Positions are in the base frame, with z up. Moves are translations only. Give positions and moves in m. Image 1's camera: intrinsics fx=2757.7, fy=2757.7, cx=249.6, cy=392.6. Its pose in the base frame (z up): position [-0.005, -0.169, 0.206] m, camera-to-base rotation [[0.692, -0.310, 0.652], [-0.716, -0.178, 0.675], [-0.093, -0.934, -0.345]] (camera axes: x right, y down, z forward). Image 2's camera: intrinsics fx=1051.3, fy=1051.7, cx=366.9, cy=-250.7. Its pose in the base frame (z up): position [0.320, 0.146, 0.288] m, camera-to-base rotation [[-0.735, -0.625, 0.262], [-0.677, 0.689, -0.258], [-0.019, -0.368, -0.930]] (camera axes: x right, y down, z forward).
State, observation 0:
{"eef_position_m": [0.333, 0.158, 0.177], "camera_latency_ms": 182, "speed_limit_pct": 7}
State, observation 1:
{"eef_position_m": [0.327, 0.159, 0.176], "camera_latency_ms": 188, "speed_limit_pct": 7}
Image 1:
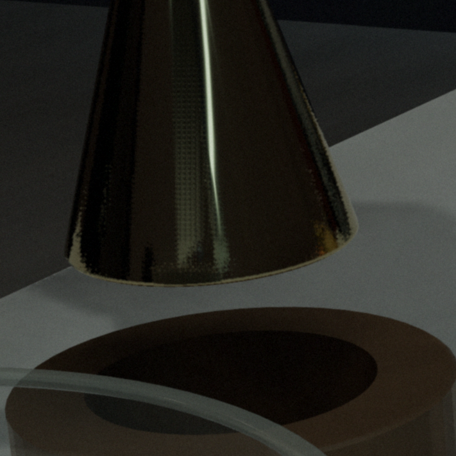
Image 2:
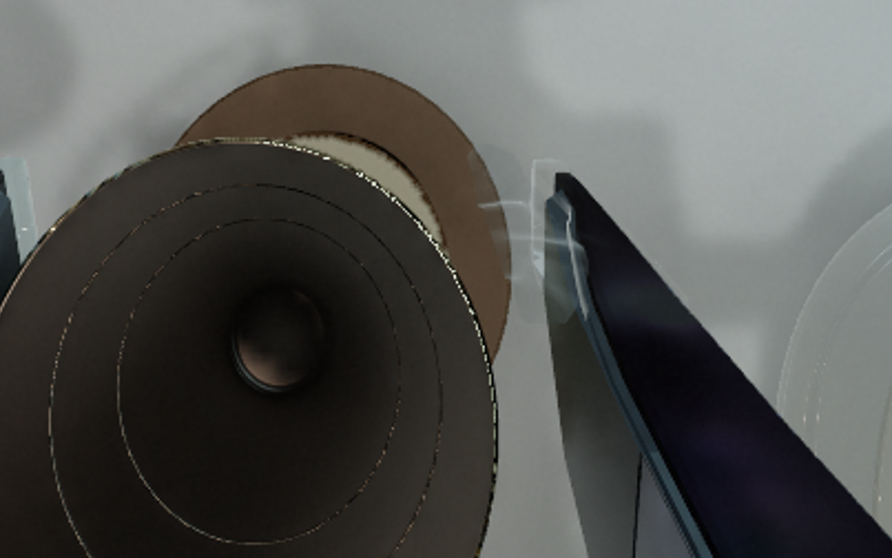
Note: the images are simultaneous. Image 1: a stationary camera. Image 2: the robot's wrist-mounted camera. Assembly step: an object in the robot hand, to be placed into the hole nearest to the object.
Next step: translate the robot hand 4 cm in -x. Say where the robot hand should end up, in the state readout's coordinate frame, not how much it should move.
[0.287, 0.159, 0.176]

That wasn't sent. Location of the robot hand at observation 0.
[0.333, 0.158, 0.177]
